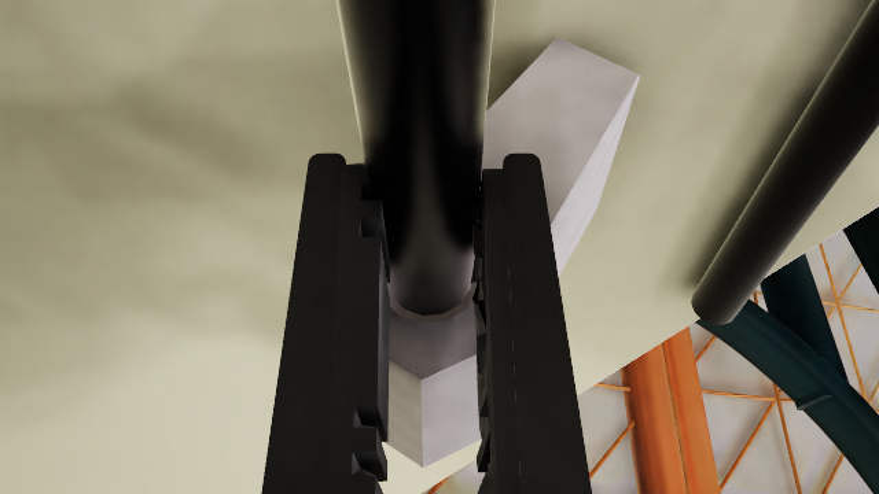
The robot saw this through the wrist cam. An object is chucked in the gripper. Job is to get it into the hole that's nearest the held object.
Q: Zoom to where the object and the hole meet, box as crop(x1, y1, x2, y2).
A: crop(170, 10, 610, 450)
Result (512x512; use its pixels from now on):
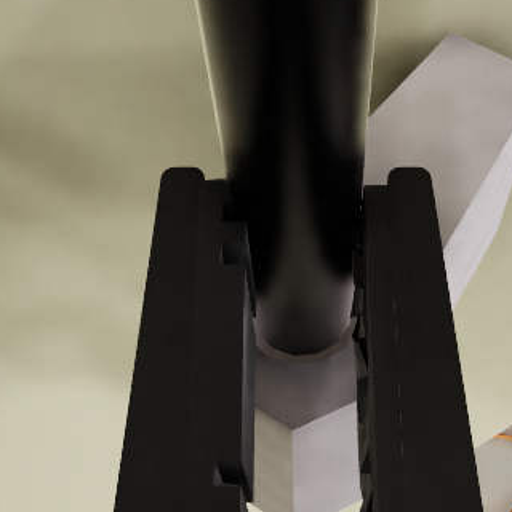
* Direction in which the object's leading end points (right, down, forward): [0.01, 0.42, 0.91]
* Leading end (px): [301, 307]
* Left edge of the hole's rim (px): [240, 310]
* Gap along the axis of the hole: 0.0009 m

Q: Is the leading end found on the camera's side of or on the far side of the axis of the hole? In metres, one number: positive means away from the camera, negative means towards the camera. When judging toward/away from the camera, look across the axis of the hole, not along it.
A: -0.0001

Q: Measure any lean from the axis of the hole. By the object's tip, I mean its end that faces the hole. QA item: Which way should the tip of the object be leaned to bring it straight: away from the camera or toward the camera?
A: The tip should be leaned 6.1° toward the camera.

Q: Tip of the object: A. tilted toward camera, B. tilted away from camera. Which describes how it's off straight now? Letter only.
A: B
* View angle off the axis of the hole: 29.0°
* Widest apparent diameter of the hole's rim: 118 px
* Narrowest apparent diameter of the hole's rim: 103 px

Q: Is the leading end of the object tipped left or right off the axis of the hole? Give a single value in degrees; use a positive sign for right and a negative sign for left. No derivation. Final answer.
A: +1.0
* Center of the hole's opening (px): [301, 310]
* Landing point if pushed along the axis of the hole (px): [301, 311]
